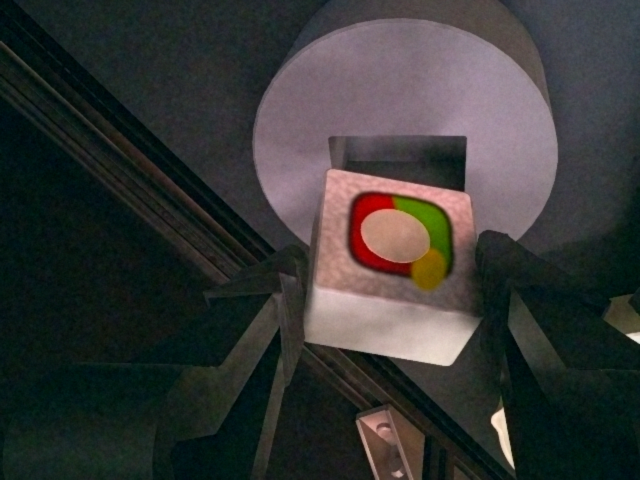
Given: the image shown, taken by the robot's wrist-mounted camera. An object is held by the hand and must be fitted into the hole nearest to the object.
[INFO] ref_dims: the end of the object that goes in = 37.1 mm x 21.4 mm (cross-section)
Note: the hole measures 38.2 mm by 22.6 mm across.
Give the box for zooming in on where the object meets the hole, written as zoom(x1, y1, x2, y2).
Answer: zoom(250, 50, 580, 380)
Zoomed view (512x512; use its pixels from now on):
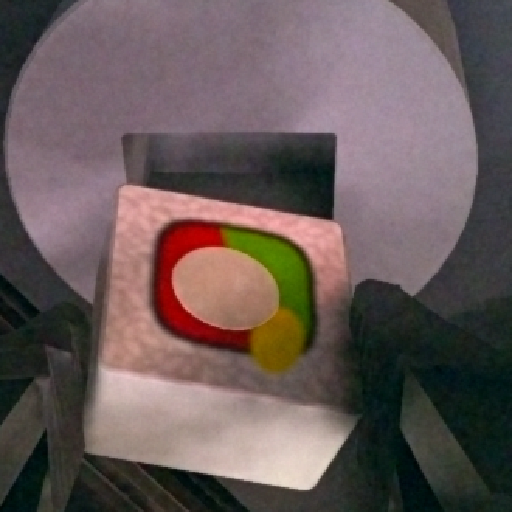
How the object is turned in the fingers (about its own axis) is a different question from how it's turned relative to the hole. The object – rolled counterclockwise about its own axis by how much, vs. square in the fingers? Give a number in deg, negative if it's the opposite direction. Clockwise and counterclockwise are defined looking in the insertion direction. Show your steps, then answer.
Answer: Across its leading end, its midline runs from (107, 224) to (322, 263)
Square in the fingers, that would run from (106, 243) to (328, 244)
So it's rolled about 14° clockwise
=> -14
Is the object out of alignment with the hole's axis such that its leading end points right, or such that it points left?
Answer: Left
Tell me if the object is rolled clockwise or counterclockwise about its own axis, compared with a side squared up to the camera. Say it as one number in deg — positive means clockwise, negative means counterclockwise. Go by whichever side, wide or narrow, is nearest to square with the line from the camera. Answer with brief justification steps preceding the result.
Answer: Across its leading end, its midline runs from (107, 224) to (322, 263)
Square to the camera, that would run from (106, 241) to (328, 246)
So it's rolled about 13° clockwise
=> 13
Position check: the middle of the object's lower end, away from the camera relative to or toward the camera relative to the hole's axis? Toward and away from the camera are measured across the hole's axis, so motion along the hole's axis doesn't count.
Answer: Toward
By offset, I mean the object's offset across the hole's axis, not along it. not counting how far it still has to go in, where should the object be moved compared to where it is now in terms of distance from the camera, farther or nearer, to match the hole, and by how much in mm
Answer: farther, 2.3 mm
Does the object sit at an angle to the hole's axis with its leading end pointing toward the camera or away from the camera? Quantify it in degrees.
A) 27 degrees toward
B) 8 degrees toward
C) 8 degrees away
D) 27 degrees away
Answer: B
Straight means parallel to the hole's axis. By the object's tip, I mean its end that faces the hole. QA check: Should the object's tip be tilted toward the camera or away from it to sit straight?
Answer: The tip should be tilted 8° away from the camera.
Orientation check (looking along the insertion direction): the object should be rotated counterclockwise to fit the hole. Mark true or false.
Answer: True
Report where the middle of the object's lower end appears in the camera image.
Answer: (215, 244)
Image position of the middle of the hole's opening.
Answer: (227, 186)
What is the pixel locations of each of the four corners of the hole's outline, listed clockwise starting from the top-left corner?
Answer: (120, 132), (336, 132), (332, 237), (132, 233)
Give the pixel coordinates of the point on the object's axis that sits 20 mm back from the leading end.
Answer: (213, 338)
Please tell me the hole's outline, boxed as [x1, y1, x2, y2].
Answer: [120, 132, 336, 237]
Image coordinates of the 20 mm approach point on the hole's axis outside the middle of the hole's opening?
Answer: (215, 251)
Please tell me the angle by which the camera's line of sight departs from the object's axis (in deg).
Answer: 46
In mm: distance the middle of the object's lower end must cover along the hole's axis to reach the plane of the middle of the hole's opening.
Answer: 21.1 mm
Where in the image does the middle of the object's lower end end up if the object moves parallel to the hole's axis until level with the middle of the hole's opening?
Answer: (228, 175)
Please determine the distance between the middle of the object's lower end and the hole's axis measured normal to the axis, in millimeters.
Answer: 2.3
